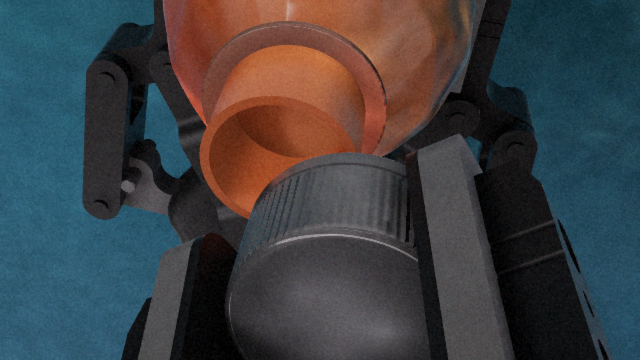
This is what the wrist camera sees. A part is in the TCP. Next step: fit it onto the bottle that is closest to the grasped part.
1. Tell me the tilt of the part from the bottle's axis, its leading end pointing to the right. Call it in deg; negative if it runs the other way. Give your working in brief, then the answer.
Leading end at (353, 244)
10 mm back along its center line: (347, 290)
If it were straight, that would be at (347, 295)
The difference has a component of 1.3 px to the left
At about 7.72 px/mm, that's 1.3 / 7.72 = 0.2 mm
Its back end leans asin(0.2 / 10) = 1° that way, so its leading end points to the right
Answer: 1
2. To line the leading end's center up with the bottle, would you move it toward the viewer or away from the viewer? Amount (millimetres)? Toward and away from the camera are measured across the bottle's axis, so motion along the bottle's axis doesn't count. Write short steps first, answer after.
Leading end at (353, 244), bottle at (278, 165)
Gap along the axis ≈ 14.6 mm
Pushed straight on, it lands at (359, 182)
Its miss has a component of 1.2 px away from the viewer
Scale that way ≈ 5.15 px/mm
Offset = 1.2 / 5.15 = 0.2 mm
Answer: toward, 0.2 mm
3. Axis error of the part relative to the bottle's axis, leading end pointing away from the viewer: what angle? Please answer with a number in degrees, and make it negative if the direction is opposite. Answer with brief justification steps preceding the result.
Leading end at (353, 244)
10 mm back along its center line: (347, 290)
If it were straight, that would be at (347, 295)
The difference has a component of 4.5 px toward the viewer
At about 5.51 px/mm, that's 4.5 / 5.51 = 0.8 mm
Its back end leans asin(0.8 / 10) = 5° that way, so its leading end points away from the viewer
Answer: 5
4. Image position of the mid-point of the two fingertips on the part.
(339, 272)
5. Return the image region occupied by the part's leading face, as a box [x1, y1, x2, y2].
[248, 152, 460, 323]
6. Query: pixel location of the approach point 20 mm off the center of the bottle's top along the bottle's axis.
(256, 252)
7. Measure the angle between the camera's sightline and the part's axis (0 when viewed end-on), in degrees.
37°
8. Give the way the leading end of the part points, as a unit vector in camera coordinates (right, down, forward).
[0.11, -0.53, 0.84]
